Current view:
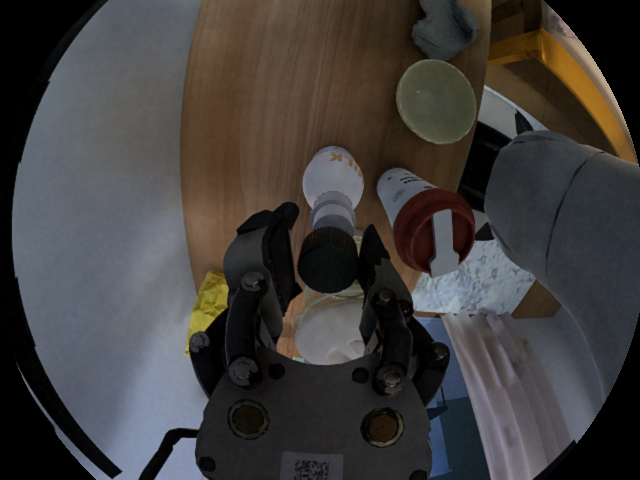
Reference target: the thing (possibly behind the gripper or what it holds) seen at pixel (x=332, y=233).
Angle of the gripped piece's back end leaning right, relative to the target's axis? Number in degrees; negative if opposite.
0
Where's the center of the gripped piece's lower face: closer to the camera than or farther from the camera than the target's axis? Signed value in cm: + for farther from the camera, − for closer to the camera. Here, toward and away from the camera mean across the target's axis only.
0.29
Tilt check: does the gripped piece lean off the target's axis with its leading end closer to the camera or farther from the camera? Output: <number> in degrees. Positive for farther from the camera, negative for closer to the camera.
0
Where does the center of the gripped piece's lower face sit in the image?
(329, 251)
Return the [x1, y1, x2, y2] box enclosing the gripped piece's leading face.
[301, 226, 357, 273]
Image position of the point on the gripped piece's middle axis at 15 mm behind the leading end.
(328, 266)
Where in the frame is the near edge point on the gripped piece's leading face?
(329, 226)
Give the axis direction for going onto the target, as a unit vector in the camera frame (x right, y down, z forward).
[0.05, -0.49, 0.87]
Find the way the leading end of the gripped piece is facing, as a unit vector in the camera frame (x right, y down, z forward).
[0.05, -0.48, 0.87]
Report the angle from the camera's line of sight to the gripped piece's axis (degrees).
32°
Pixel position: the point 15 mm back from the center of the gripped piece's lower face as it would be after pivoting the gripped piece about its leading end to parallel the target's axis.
(328, 266)
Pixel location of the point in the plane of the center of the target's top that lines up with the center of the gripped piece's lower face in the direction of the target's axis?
(329, 237)
